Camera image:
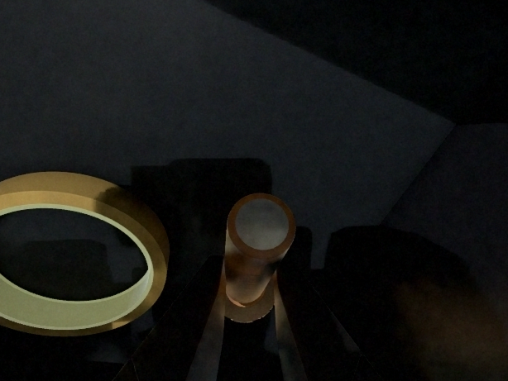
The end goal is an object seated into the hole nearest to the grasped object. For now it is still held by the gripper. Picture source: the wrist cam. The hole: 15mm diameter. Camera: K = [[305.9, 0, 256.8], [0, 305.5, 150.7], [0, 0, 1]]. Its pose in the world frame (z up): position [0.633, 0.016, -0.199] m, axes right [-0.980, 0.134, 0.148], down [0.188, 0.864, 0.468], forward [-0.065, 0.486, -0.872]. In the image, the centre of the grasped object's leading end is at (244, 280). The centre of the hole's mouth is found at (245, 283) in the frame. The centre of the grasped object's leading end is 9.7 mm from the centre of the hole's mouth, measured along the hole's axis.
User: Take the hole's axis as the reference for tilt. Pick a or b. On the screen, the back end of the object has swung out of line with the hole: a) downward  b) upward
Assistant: b
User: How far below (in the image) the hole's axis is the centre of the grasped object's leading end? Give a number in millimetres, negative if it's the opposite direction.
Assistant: -0.2
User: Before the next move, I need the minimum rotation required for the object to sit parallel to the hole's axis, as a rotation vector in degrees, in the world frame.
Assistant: [-7, 5, 8]
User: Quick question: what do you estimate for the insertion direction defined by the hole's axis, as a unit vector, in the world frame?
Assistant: [0.00, 0.83, -0.56]
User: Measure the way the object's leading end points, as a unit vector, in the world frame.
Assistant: [0.16, 0.88, -0.45]
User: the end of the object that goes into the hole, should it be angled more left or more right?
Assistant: right
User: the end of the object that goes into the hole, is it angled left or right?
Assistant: left
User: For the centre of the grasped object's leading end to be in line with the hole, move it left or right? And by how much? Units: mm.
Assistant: Left, 0.2 mm
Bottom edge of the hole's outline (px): (244, 307)
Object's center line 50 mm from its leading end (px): (261, 223)
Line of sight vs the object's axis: 13.0°
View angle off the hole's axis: 5.1°
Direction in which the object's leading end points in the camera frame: [-0.11, 0.58, 0.81]
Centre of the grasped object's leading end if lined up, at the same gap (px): (243, 281)
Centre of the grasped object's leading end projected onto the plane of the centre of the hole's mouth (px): (245, 283)
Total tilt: 11.5°
